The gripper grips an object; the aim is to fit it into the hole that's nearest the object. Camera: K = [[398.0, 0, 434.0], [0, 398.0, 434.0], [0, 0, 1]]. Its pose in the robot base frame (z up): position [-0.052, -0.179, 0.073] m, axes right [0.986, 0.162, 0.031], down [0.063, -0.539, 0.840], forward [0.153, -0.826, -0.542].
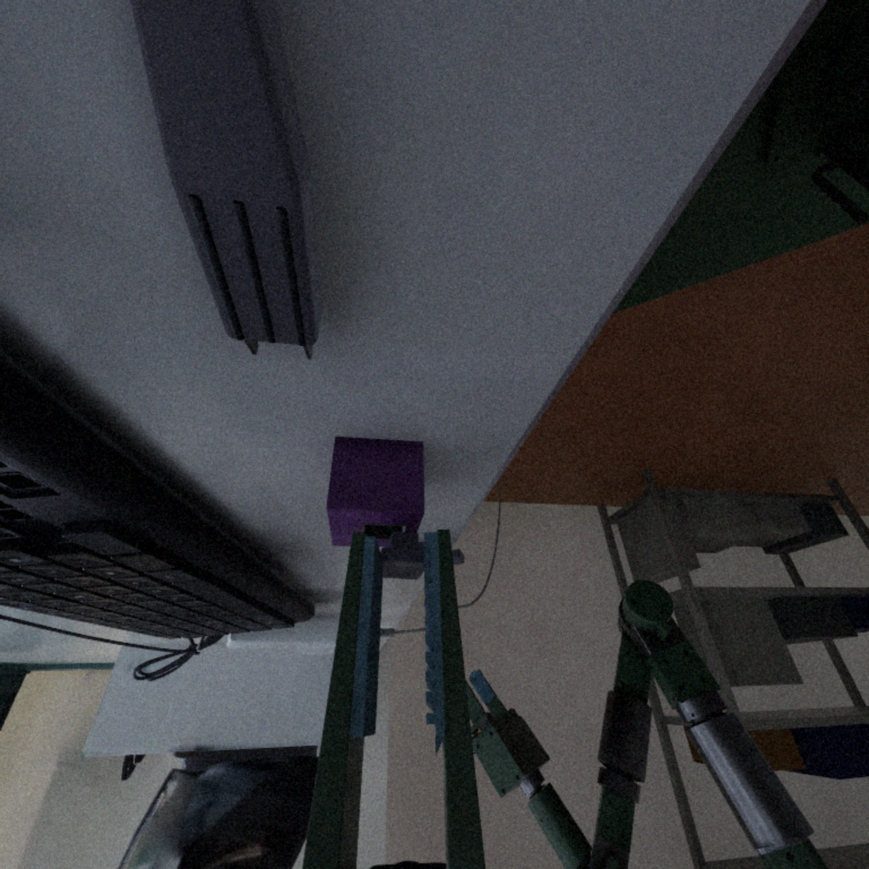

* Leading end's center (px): x=402, y=537
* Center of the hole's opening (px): x=384, y=532
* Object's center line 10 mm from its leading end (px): x=402, y=566
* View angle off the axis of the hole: 71°
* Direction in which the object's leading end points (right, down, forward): [-0.03, -0.78, 0.63]
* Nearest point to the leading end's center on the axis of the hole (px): x=384, y=537
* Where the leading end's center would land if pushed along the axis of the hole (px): x=403, y=532
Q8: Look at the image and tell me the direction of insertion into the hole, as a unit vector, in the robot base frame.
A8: [0.00, 0.00, -1.00]
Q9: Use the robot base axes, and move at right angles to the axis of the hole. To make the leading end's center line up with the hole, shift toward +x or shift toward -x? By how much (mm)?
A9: -x, 6.3 mm
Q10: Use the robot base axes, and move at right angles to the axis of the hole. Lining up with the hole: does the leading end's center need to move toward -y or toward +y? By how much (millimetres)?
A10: -y, 0.5 mm
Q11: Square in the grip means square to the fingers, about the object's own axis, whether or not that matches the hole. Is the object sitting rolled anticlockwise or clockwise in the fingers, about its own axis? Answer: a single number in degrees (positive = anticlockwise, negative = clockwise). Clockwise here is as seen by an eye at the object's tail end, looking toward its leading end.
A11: -15
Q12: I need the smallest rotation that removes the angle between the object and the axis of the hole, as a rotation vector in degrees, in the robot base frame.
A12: [6, 1, 0]
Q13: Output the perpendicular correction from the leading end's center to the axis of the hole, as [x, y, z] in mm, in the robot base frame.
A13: [-6.3, -0.5, 0.0]
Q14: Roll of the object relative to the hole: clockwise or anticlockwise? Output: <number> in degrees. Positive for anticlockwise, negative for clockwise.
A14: -6
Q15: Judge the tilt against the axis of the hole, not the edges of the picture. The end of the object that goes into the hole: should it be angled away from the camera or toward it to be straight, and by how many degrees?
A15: Toward the camera, 6°
